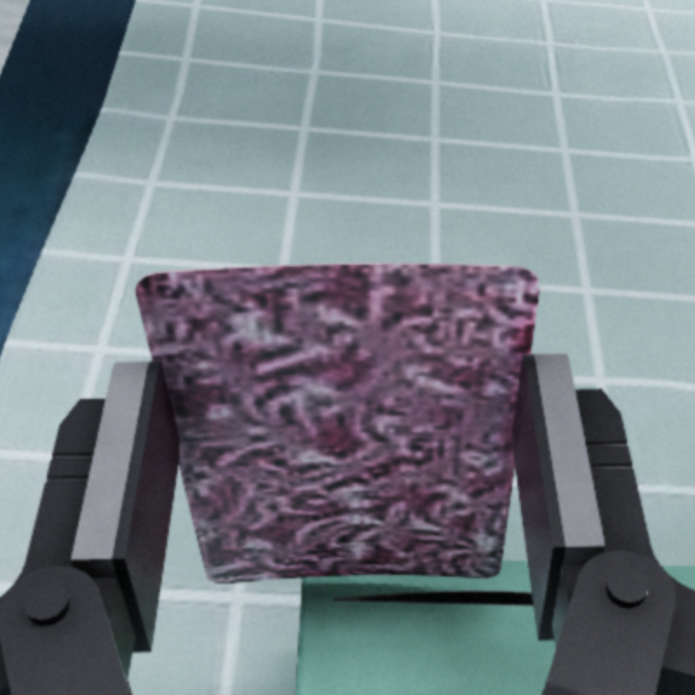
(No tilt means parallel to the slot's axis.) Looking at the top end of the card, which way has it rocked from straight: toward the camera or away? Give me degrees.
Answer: Toward the camera, 5.2°

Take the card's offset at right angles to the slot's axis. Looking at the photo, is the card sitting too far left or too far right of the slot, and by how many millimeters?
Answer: Too far left, 28.9 mm

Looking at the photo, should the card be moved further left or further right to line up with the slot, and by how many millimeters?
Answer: Further right, 28.9 mm

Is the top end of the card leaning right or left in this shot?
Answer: Left.
